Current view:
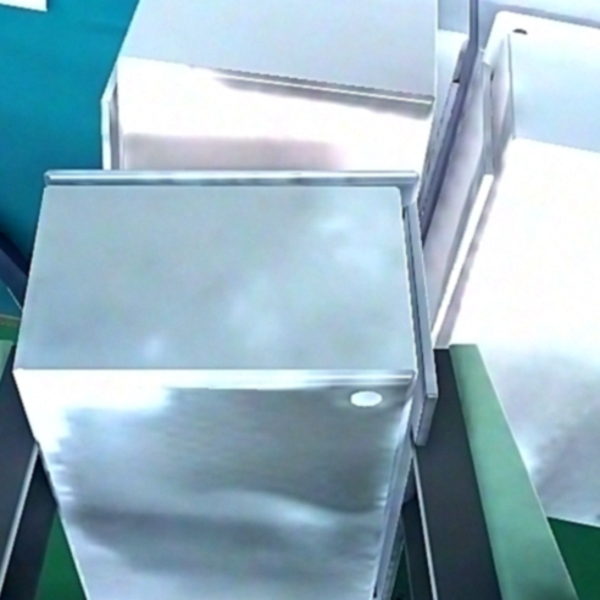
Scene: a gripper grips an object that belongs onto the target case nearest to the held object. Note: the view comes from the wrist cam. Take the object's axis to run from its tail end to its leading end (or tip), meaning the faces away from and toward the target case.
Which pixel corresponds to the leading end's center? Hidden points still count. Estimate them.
(238,355)
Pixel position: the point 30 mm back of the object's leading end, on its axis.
(234,528)
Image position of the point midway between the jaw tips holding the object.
(232,385)
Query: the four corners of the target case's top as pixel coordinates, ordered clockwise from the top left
(93,60), (432,105), (363,469), (111,429)
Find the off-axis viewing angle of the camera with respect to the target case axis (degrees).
50°
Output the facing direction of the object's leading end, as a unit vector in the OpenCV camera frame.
[0.00, -0.72, 0.70]
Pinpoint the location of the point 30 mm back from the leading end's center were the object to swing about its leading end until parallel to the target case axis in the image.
(206,512)
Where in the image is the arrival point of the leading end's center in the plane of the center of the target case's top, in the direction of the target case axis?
(248,302)
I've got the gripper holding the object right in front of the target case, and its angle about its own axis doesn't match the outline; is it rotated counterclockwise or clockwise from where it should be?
It's rotated 2° counterclockwise from where it should be.
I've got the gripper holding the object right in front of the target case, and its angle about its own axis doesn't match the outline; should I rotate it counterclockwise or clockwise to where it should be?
Rotate it 2° clockwise.
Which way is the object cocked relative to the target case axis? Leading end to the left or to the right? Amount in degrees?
Left, 9°
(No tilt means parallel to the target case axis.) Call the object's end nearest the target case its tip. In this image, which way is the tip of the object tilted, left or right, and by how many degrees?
Left, 9 degrees
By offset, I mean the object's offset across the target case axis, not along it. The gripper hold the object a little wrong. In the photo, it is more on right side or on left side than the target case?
Right side
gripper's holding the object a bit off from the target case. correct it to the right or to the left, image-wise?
to the left
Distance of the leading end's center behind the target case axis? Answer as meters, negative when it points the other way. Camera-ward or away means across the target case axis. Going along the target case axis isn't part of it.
0.002
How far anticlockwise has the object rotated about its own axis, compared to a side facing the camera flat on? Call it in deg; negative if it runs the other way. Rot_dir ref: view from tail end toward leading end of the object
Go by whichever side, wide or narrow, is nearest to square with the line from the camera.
2
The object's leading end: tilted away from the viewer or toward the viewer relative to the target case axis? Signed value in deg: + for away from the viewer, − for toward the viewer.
-8
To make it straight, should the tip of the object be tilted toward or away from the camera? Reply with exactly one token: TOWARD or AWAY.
AWAY
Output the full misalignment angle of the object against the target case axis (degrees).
12°
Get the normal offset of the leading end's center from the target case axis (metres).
0.003 m
